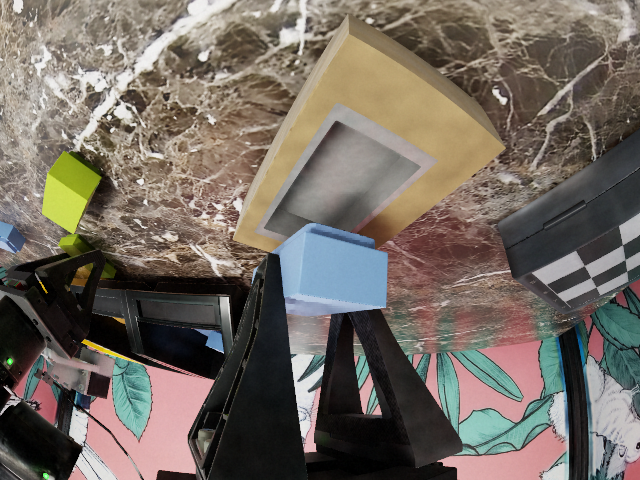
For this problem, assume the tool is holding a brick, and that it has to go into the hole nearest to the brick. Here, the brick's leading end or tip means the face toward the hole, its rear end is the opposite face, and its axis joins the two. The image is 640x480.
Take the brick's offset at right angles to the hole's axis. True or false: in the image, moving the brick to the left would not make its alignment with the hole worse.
False
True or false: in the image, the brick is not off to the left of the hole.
False
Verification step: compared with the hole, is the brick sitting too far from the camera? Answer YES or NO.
YES
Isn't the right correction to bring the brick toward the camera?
Yes
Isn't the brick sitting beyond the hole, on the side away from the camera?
Yes
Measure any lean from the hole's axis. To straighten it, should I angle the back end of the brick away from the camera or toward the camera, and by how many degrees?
Toward the camera, 14 degrees
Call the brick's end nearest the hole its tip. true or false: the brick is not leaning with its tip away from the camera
true
